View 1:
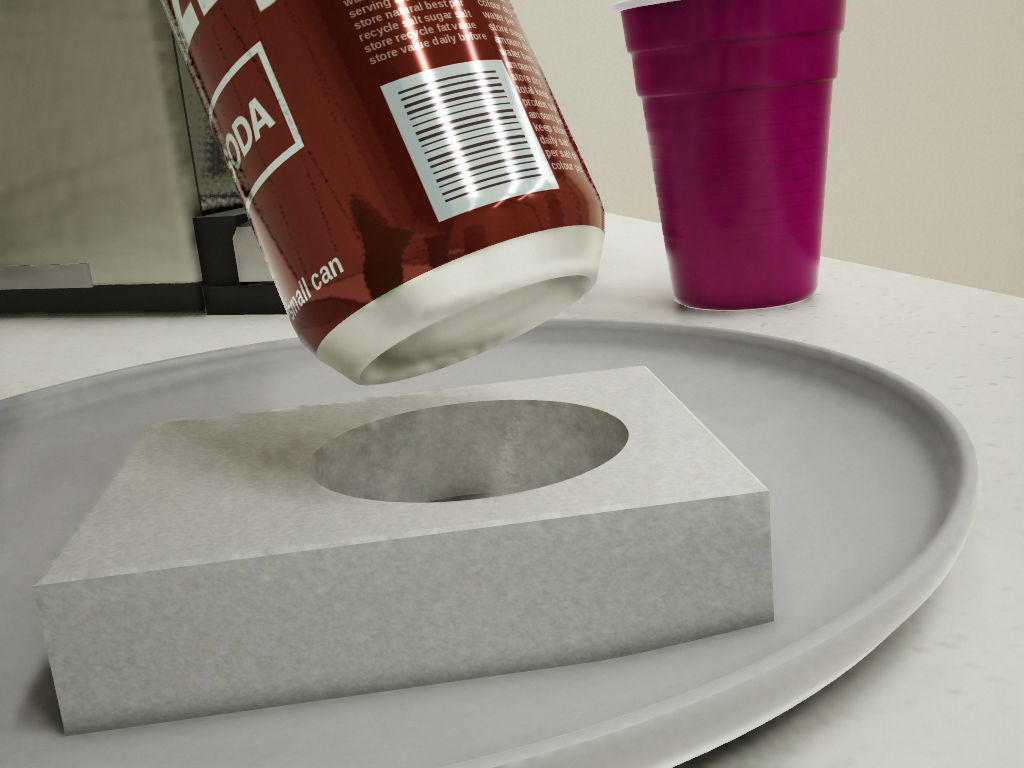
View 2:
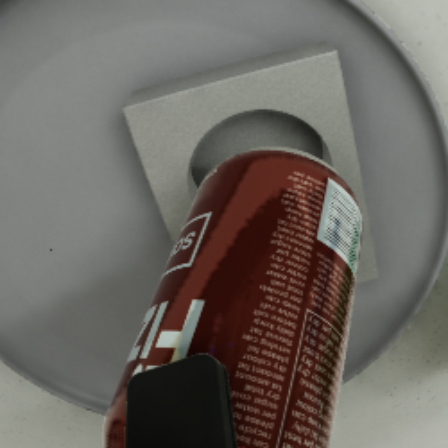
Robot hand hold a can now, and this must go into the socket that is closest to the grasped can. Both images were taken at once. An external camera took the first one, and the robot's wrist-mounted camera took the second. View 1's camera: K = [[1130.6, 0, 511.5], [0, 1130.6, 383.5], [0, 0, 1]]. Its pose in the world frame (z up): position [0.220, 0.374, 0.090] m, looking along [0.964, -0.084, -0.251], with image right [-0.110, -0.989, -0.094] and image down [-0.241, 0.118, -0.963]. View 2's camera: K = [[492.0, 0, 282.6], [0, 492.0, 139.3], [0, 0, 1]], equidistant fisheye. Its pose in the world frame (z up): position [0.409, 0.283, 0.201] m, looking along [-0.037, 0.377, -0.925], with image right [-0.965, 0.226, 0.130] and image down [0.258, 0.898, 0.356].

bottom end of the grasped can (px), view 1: (476,332)
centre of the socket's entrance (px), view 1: (468,444)
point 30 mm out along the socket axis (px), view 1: (450,279)
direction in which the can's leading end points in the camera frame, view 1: [0.39, 0.91, -0.13]
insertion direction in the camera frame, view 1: [0.09, 0.96, 0.25]
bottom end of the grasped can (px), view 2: (285,193)
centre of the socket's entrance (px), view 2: (261,179)
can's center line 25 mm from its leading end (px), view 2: (269,252)
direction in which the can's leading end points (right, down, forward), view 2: [0.20, -0.66, 0.73]
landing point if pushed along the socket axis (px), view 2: (277,167)
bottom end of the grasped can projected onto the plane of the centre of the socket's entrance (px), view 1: (489,454)

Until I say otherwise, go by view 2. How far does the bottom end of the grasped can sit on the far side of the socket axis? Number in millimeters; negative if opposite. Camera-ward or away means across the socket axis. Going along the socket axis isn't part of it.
-3.2

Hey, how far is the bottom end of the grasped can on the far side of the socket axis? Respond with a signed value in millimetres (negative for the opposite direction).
-3.2

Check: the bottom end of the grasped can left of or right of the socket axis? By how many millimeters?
7.4 mm right

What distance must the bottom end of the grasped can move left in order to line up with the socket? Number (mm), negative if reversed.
7.4

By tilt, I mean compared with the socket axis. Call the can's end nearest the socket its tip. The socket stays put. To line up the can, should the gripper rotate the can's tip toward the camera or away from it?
Rotate the tip 18° away from the camera.

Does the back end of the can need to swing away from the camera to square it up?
No
